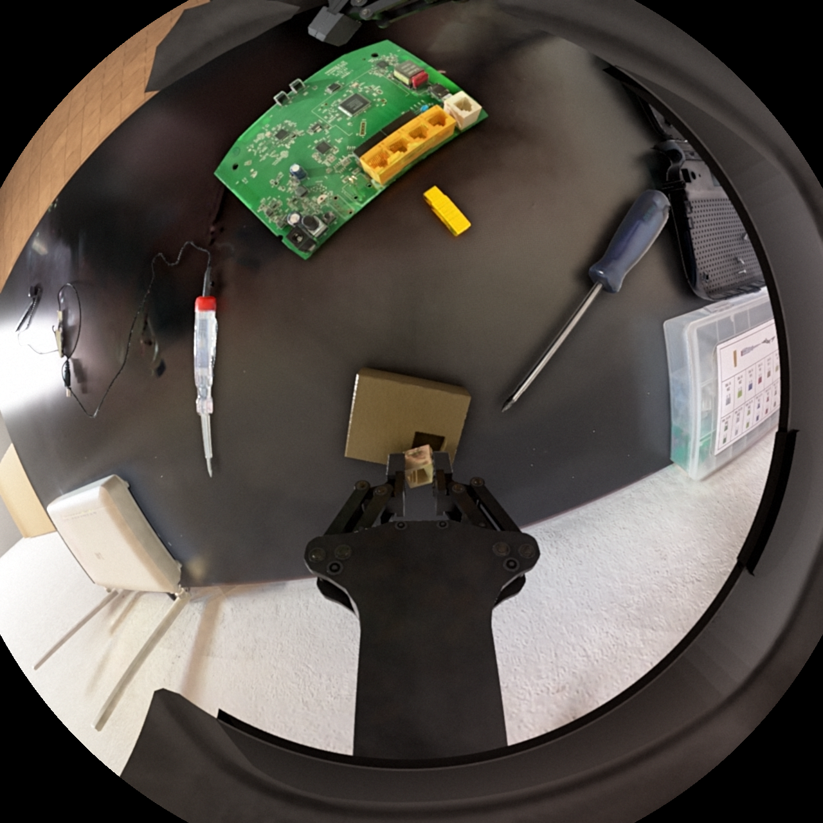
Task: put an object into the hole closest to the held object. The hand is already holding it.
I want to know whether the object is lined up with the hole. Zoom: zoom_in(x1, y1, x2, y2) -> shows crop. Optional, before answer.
zoom_in(360, 400, 460, 500)
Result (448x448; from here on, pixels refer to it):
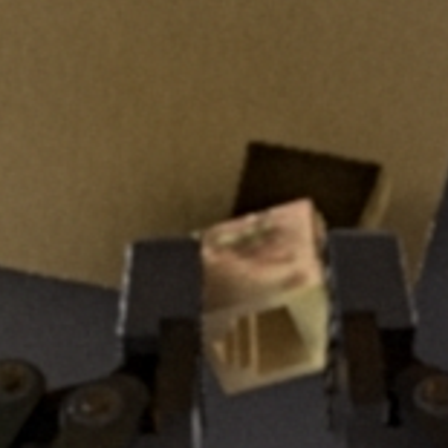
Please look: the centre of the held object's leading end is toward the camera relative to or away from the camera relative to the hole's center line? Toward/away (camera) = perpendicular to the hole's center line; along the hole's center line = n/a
Away
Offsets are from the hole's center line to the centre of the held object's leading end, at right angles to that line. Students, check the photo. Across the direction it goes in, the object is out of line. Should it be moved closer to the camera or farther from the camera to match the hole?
Closer
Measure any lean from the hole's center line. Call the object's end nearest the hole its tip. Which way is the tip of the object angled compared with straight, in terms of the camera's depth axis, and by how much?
Toward the camera, 13.0°
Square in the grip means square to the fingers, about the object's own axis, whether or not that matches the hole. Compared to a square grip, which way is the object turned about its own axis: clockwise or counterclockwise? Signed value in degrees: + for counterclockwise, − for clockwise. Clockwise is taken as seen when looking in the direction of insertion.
18.5
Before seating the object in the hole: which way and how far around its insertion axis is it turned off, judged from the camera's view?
counterclockwise 31.7°
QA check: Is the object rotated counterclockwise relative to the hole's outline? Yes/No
Yes
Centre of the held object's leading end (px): [268, 255]
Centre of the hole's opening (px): [309, 206]
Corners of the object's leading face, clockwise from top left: [188, 234], [313, 198], [345, 274], [224, 308]
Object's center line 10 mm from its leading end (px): [270, 307]
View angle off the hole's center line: 25.0 degrees
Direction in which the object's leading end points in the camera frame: [-0.02, -0.52, 0.85]
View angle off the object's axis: 39.8 degrees
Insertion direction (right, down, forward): [0.00, -0.32, 0.95]
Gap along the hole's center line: 4.1 mm
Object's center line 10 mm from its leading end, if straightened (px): [270, 292]
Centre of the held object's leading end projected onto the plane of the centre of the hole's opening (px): [267, 240]
